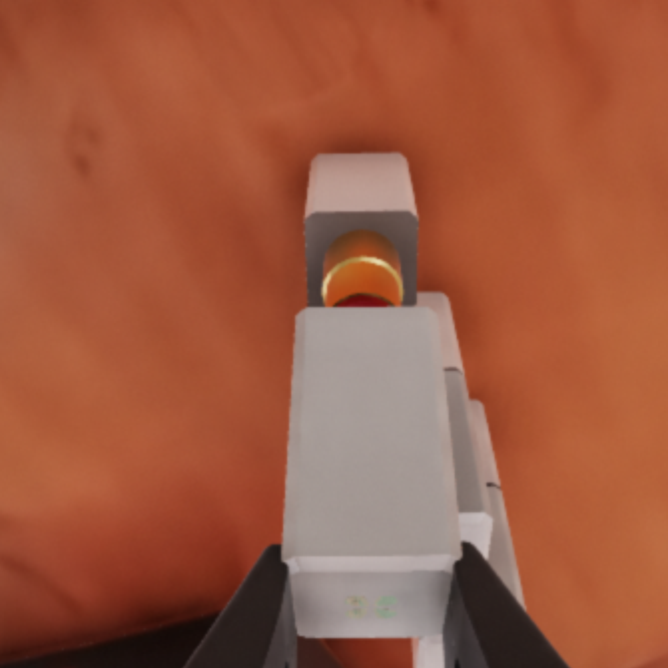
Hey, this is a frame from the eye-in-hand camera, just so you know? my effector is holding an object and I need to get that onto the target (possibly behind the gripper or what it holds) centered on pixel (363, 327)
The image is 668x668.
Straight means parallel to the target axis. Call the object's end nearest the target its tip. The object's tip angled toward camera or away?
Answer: toward

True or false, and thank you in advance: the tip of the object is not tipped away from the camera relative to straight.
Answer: True

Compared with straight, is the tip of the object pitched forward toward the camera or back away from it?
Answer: The tip is pitched forward toward the camera.
